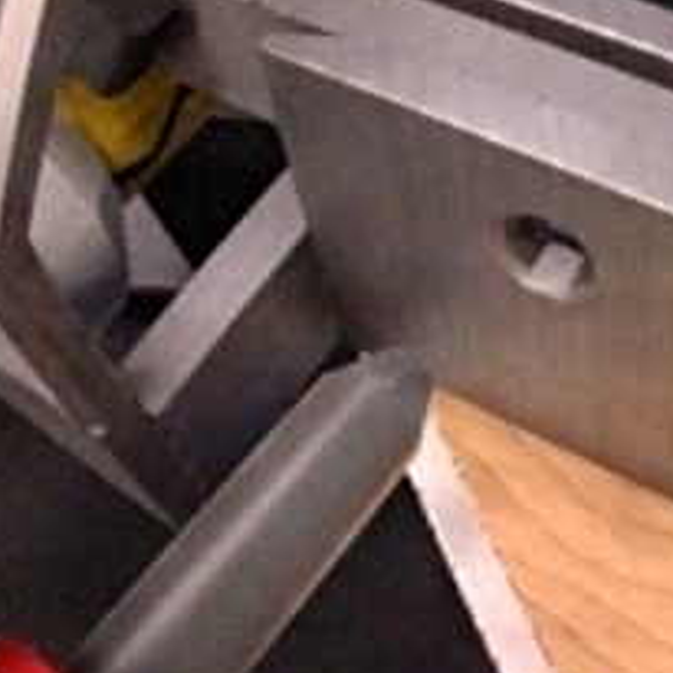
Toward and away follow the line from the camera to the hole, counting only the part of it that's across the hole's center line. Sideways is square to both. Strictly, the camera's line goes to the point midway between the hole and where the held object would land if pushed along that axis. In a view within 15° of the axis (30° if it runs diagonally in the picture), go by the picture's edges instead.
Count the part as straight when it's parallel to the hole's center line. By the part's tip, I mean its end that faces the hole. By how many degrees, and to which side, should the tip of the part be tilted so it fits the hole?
4° to the left
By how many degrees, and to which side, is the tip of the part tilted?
4° to the right
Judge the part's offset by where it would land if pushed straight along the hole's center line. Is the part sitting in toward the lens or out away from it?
in
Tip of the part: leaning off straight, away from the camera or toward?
Away
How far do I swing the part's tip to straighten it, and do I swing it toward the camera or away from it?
11°, toward the camera
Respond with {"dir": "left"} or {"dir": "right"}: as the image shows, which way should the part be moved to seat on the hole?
{"dir": "right"}
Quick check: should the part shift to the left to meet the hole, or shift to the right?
It should shift to the right.
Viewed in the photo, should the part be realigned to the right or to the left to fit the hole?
Right
